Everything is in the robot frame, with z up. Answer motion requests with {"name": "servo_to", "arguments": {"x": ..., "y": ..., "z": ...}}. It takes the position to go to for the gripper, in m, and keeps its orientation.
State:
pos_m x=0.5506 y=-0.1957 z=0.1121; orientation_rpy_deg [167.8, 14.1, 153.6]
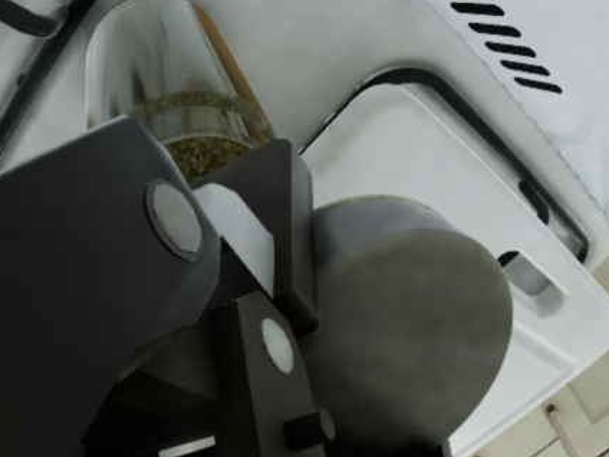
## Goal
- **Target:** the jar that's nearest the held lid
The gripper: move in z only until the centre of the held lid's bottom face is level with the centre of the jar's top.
{"name": "servo_to", "arguments": {"x": 0.5506, "y": -0.1957, "z": 0.0713}}

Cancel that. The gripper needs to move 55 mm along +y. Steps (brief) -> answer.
Now at x=0.5506 y=-0.1957 z=0.1121
Move by x=0.0000 y=0.0550 z=0.0000
x: 0.5506 + 0.0000 = 0.5506
y: -0.1957 + 0.0550 = -0.1407
z: 0.1121 + 0.0000 = 0.1121
Answer: {"name": "servo_to", "arguments": {"x": 0.5506, "y": -0.1407, "z": 0.1121}}
